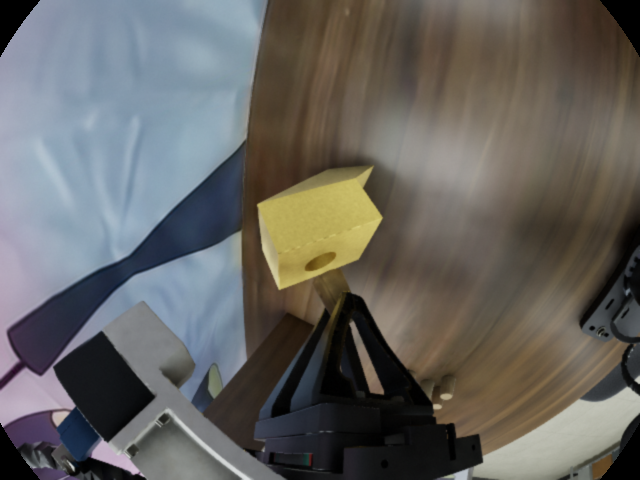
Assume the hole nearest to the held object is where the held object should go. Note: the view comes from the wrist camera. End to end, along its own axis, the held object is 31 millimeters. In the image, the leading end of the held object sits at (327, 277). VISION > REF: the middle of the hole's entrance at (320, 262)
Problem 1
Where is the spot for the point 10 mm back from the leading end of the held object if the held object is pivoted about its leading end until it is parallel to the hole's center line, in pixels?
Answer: (334, 291)
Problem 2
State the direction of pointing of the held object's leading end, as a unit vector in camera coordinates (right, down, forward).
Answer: [-0.41, -0.77, 0.48]
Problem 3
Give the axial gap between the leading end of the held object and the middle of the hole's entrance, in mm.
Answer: 13.5
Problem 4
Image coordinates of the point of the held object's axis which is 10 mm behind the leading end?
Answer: (334, 291)
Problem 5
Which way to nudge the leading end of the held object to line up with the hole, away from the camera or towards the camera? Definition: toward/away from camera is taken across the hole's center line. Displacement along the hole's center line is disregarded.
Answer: away
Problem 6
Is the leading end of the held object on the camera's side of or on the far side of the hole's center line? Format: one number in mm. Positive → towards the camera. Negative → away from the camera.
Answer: 6.3
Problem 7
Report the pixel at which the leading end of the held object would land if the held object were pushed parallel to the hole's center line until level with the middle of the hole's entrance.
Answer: (317, 259)
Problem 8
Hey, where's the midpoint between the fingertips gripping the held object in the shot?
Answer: (342, 303)
